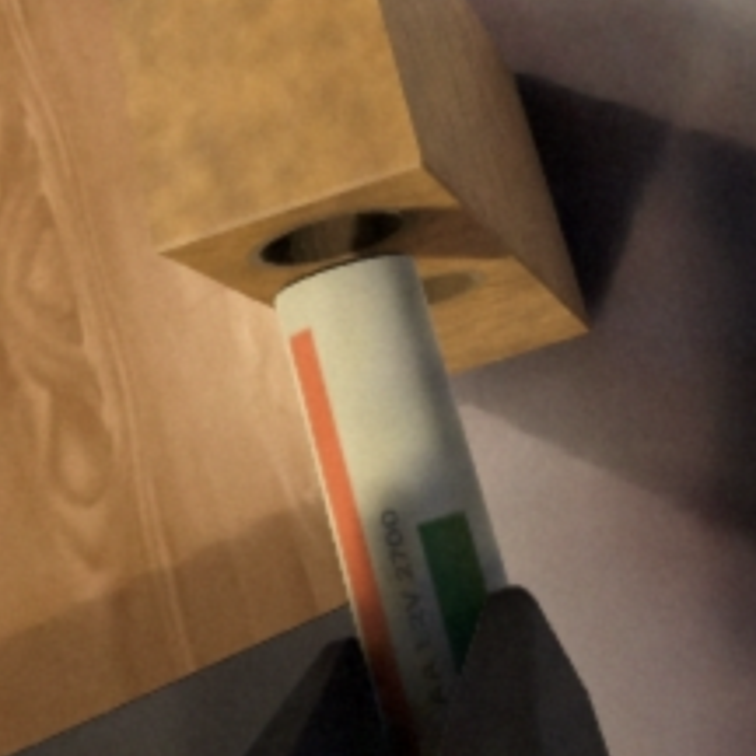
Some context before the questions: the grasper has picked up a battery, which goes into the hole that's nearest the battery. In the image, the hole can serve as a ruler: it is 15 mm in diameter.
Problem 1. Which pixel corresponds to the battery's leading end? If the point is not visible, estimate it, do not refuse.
(342, 272)

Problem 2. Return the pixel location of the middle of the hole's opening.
(332, 239)

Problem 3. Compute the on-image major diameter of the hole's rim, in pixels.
148

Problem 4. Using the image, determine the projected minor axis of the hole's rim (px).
40

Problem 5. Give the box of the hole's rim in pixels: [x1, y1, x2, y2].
[260, 211, 403, 265]

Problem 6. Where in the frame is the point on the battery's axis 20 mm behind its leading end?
(400, 484)

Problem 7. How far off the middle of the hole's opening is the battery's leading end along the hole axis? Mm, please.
4 mm

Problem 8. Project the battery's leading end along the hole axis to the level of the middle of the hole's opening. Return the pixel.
(332, 228)

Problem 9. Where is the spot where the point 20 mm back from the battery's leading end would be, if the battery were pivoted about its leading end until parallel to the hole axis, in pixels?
(393, 485)

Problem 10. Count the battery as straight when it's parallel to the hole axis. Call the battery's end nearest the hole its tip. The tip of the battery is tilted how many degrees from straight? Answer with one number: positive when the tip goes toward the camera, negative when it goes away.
+3°

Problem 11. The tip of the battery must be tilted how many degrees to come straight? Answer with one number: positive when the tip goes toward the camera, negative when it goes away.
-3°

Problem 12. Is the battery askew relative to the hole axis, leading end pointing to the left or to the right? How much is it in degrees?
2° left

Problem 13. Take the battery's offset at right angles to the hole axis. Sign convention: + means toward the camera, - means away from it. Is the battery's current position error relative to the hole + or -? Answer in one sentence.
The error is +.

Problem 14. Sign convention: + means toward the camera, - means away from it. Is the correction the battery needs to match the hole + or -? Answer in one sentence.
The correction is -.
